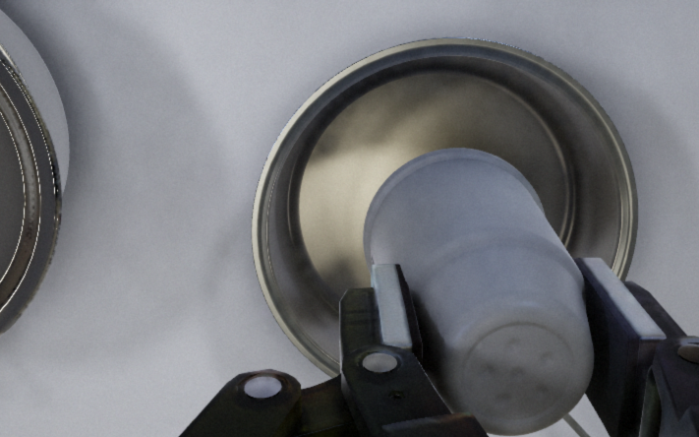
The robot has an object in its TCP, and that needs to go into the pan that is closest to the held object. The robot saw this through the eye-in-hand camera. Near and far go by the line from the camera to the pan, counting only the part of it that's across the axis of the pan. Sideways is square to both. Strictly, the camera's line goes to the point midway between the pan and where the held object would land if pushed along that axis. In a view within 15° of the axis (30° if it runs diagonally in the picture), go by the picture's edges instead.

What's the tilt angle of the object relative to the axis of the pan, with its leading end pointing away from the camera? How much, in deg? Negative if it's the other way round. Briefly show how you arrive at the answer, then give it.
If it were straight, the object would be seen about 21° from end-on
It's seen about 22° from end-on
Its rear end leans 22 - 21 = 1° farther from the camera, so its leading end points closer to the camera
Final answer: -1
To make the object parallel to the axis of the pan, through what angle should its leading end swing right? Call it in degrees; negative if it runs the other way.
-1
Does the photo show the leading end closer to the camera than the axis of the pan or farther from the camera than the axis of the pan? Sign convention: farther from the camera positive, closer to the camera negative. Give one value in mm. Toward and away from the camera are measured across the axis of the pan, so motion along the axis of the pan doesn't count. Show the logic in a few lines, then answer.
Leading end at [452, 234], pan at [445, 236]
Gap along the axis ≈ 1.9 mm
Pushed straight in, it lands at [451, 232]
Its miss has a component of 1.1 px closer to the camera
Scale that way ≈ 3.66 px/mm
Offset = 1.1 / 3.66 = 0.3 mm
Final answer: -0.3
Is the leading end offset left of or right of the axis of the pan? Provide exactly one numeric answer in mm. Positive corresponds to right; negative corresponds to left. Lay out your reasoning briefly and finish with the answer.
Leading end at [452, 234], pan at [445, 236]
Gap along the axis ≈ 1.9 mm
Pushed straight in, it lands at [451, 232]
Its miss has a component of 6.9 px right
Scale that way ≈ 3.92 px/mm
Offset = 6.9 / 3.92 = 1.8 mm
Final answer: 1.8
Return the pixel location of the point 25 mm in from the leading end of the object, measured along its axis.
[469, 272]
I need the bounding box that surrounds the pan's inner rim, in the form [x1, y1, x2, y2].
[264, 50, 625, 396]
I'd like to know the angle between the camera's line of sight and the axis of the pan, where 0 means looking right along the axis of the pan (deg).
21
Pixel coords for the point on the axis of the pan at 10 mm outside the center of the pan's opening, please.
[451, 249]
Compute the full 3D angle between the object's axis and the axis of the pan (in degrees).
1
